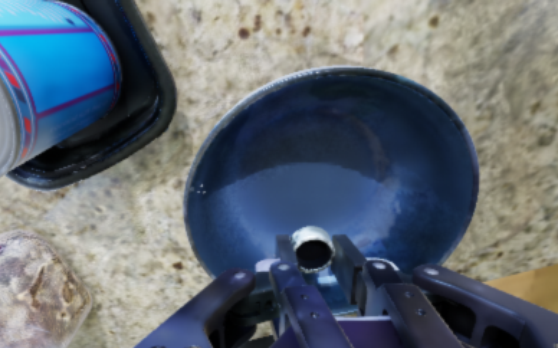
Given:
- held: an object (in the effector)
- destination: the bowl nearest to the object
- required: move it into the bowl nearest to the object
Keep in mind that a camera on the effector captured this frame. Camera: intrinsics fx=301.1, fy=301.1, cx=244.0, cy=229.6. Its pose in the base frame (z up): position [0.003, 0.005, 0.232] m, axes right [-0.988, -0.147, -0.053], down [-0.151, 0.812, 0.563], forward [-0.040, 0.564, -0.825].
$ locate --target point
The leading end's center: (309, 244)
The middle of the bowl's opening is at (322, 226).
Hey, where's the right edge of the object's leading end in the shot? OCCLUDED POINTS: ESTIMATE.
(330, 239)
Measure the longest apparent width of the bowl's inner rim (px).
292 px
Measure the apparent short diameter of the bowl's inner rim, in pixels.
236 px
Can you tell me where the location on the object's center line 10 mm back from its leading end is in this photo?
(312, 254)
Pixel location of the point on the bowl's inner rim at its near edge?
(289, 84)
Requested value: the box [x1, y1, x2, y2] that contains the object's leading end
[288, 226, 330, 261]
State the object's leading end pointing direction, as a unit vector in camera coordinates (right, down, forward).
[0.01, -0.49, 0.87]
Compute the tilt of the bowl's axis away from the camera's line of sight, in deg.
35.2 degrees
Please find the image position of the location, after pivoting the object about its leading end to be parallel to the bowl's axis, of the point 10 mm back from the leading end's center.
(311, 255)
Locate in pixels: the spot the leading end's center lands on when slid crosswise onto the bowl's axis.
(329, 249)
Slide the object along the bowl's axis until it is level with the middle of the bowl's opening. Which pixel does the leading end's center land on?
(304, 222)
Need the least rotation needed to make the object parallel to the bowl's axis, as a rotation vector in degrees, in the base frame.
[-6, 1, 0]
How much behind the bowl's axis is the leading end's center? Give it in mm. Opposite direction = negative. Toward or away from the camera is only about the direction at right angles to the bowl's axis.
-7
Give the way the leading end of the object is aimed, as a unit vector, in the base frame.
[0.03, 0.10, -1.00]
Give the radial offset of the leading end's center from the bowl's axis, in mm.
12 mm
